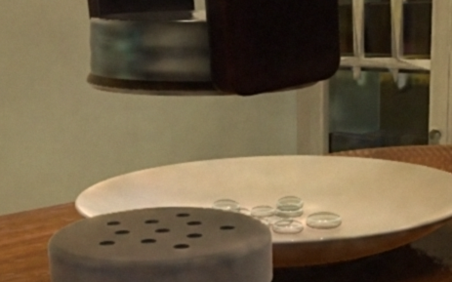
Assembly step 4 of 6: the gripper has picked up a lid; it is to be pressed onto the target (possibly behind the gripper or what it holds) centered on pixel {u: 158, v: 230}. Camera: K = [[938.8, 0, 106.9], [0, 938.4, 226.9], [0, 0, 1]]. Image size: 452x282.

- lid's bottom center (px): (201, 82)
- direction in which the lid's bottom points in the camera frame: [0.02, 0.97, 0.26]
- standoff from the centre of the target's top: 25 mm
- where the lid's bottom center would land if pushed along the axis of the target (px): (207, 208)
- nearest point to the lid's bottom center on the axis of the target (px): (150, 94)
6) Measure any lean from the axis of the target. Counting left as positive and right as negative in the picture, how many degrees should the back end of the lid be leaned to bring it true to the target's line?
2°
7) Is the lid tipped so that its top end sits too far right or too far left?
right
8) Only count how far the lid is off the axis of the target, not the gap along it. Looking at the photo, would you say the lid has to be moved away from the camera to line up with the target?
No
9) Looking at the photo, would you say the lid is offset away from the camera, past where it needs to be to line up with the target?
Yes
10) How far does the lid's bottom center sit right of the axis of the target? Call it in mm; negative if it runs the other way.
9
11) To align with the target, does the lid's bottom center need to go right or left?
left
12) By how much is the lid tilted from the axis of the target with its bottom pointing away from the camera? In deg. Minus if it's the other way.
0
